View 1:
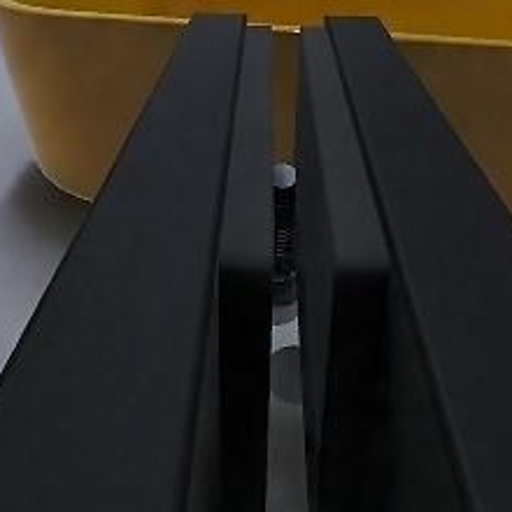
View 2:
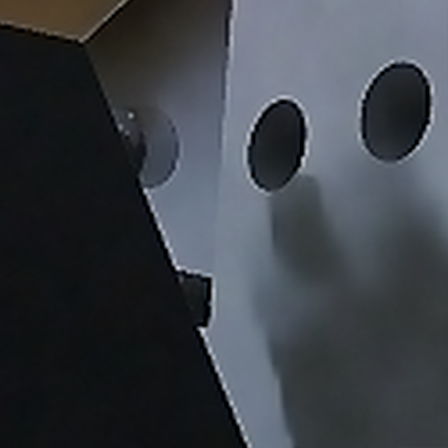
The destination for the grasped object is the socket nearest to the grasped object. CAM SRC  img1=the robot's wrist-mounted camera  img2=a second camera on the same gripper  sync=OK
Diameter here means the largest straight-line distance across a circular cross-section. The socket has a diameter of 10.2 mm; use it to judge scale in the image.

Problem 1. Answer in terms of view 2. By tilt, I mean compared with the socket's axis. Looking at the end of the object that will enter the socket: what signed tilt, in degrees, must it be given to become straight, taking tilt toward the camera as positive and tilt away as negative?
15°
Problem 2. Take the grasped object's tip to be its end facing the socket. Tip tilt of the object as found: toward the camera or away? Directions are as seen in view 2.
As found, the tip is tilted 15° away from the camera.
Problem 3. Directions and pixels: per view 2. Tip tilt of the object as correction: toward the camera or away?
As correction, the tip should be tilted 15° toward the camera.
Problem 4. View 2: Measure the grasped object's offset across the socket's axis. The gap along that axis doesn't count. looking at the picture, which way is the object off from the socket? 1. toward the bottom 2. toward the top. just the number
1
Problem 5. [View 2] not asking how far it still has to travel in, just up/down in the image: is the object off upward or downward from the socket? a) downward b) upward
a
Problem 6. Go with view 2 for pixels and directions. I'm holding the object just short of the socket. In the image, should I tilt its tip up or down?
Down
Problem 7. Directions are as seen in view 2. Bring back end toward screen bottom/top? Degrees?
Toward screen top, 12°
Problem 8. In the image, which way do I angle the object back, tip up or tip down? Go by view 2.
Tip down
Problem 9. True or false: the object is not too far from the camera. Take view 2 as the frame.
False
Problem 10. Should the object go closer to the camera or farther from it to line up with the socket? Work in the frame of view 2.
Closer
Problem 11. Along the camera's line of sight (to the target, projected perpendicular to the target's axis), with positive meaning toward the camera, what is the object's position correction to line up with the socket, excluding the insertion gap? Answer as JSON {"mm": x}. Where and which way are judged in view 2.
{"mm": 1}
